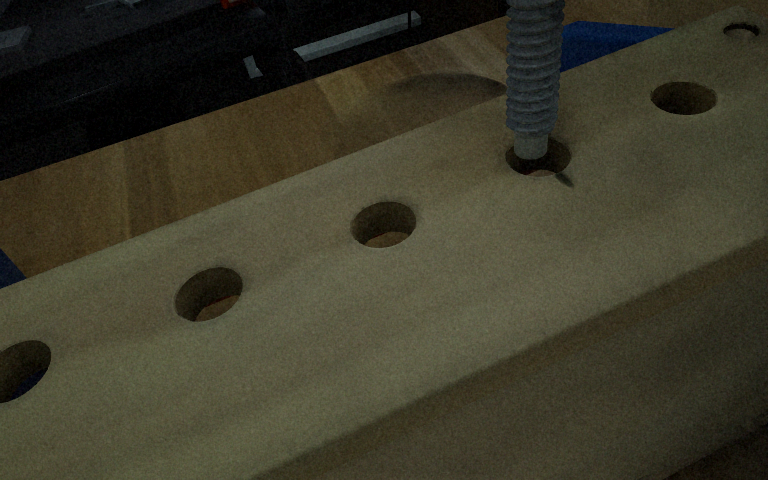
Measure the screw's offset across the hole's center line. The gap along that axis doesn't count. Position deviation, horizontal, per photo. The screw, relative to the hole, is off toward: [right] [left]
Left

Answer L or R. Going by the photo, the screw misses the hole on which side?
L

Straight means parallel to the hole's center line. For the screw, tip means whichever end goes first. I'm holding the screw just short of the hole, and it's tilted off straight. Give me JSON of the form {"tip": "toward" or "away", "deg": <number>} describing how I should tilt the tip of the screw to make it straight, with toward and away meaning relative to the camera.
{"tip": "away", "deg": 5.8}

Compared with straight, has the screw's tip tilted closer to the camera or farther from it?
Closer to the camera.

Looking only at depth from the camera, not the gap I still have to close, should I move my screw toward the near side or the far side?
Toward the far side.
